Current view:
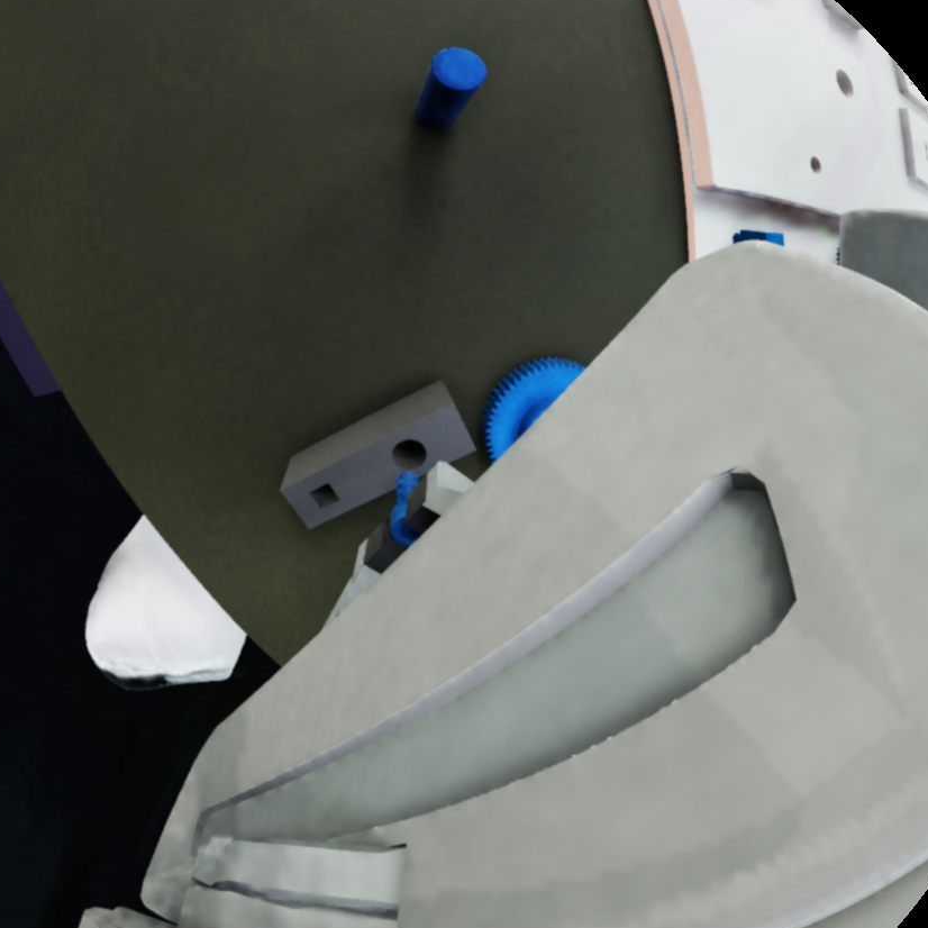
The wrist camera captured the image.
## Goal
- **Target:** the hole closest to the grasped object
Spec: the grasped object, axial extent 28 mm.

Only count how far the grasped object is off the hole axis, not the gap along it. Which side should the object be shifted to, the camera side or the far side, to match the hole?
The camera side, 2 mm.

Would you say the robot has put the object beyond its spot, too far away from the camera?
Yes

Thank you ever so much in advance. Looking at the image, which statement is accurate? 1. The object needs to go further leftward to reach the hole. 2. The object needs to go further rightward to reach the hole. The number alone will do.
2

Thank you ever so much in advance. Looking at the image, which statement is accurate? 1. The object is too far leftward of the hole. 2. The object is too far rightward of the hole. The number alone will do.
1

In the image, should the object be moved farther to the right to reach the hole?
Yes

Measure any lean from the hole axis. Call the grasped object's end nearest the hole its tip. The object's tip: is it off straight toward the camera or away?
Toward, by 2.6°.

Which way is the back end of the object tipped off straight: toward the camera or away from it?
The back end is tipped away from the camera.

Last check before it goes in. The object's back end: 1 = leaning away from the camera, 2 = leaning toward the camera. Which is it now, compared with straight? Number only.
1

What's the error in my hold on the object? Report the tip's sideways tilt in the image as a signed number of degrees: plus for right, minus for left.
2.0°

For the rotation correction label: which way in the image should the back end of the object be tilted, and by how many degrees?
Right, 2.0°
